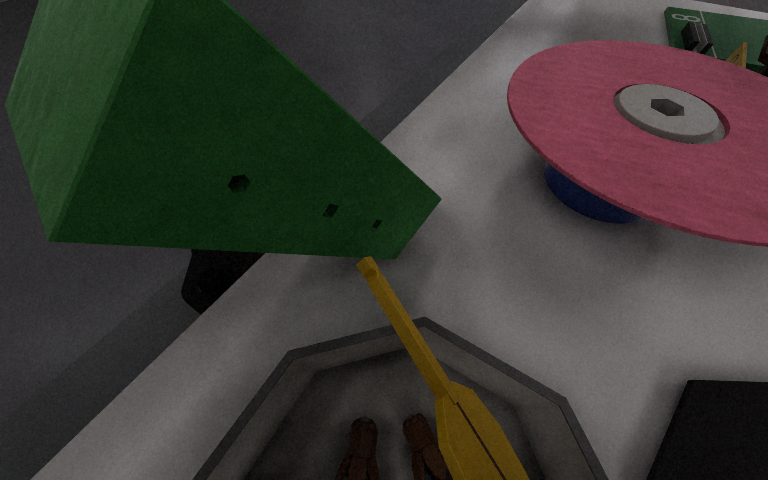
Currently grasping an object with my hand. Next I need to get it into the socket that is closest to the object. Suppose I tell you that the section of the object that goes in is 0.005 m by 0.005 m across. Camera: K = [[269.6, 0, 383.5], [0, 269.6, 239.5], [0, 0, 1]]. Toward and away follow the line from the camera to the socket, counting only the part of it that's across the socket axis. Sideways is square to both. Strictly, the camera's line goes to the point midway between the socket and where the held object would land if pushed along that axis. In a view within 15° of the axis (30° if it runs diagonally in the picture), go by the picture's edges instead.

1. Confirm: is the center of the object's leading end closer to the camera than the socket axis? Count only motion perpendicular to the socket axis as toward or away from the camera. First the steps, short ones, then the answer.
Leading end at [363, 260], socket at [330, 210]
Gap along the axis ≈ 21.0 mm
Pushed straight in, it lands at [329, 226]
Its miss has a component of 10.0 px farther from the camera
Scale that way ≈ 1.48 px/mm
Offset = 10.0 / 1.48 = 6.8 mm
=> No

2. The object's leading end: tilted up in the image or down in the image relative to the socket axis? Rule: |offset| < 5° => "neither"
Up
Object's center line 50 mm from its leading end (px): [444, 391]
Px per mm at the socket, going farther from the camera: 1.6
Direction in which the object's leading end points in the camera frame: [-0.52, -0.79, 0.32]
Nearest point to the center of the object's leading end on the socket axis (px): [367, 245]
